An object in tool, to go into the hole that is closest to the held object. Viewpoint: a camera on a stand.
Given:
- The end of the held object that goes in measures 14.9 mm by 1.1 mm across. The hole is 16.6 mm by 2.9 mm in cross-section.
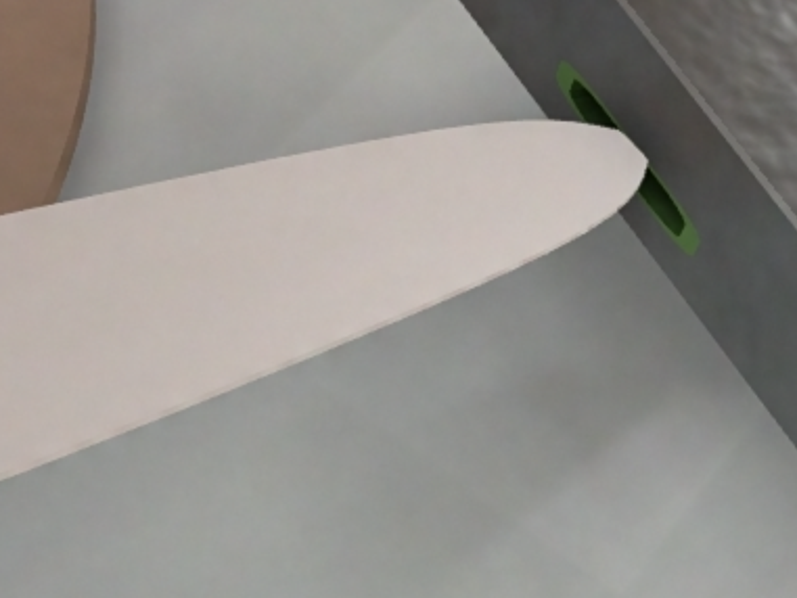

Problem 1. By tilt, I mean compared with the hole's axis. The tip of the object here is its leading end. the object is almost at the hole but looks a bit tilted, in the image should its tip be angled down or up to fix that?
its tip should be angled down.

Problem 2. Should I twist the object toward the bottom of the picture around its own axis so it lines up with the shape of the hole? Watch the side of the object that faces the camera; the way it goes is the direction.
yes

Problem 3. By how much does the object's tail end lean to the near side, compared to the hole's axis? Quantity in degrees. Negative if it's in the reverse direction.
2

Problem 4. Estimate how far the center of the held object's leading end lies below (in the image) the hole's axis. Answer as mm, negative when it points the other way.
-0.6

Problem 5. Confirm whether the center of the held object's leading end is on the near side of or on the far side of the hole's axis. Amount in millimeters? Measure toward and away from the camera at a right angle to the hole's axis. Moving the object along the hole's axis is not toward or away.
3.8 mm to the near side

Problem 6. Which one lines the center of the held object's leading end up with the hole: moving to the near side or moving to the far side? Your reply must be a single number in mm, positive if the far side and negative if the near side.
3.8

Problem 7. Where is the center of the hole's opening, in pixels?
(626, 157)

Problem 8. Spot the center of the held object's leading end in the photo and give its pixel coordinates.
(631, 148)

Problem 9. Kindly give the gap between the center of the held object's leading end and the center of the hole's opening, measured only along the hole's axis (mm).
1.9

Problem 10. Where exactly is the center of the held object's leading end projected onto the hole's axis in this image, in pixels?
(607, 161)

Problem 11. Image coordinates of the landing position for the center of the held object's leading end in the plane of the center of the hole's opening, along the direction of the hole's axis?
(650, 143)

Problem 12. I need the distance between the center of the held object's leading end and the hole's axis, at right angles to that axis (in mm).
3.8
